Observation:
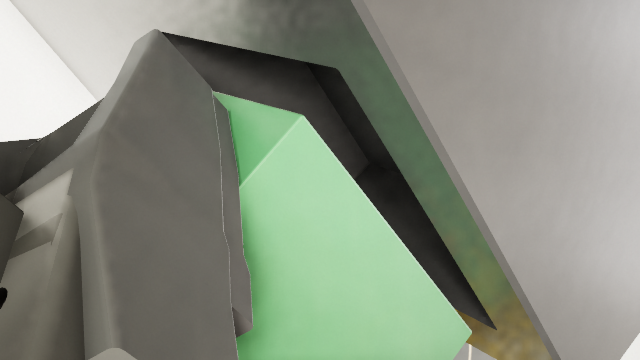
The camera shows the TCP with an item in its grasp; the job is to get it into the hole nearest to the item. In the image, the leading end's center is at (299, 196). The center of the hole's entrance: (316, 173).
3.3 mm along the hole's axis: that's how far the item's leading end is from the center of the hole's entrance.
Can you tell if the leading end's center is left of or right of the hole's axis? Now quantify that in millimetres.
0.4 mm right
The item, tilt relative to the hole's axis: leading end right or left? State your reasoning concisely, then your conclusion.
Leading end at (299, 196)
10 mm back along its center line: (247, 258)
If it were straight, that would be at (243, 254)
The difference has a component of 4.9 px right
At about 8.38 px/mm, that's 4.9 / 8.38 = 0.6 mm
Its back end leans asin(0.6 / 10) = 3° that way, so its leading end points left
Answer: left
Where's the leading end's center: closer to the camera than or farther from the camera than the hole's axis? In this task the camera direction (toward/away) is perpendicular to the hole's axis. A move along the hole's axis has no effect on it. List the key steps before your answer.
Leading end at (299, 196), hole at (316, 173)
Gap along the axis ≈ 3.3 mm
Pushed straight in, it lands at (317, 177)
Its miss has a component of 2.3 px farther from the camera
Scale that way ≈ 2.26 px/mm
Offset = 2.3 / 2.26 = 1.0 mm
Answer: farther
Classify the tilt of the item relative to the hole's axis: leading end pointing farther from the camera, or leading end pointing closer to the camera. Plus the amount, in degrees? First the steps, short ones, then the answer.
If it were straight, the item would be seen about 76° from end-on
It's seen about 77° from end-on
Its back end leans 77 - 76 = 1° farther from the camera, so its leading end points closer to the camera
Answer: 1° closer
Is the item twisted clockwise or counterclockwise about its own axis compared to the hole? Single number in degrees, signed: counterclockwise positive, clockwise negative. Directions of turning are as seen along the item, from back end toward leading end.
+1
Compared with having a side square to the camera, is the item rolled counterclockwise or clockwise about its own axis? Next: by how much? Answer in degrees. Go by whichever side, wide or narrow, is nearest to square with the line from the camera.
35° clockwise
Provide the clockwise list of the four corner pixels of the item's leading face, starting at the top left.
(140, 70), (303, 113), (473, 332), (297, 243)
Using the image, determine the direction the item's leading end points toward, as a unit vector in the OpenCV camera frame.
[0.62, -0.74, 0.26]
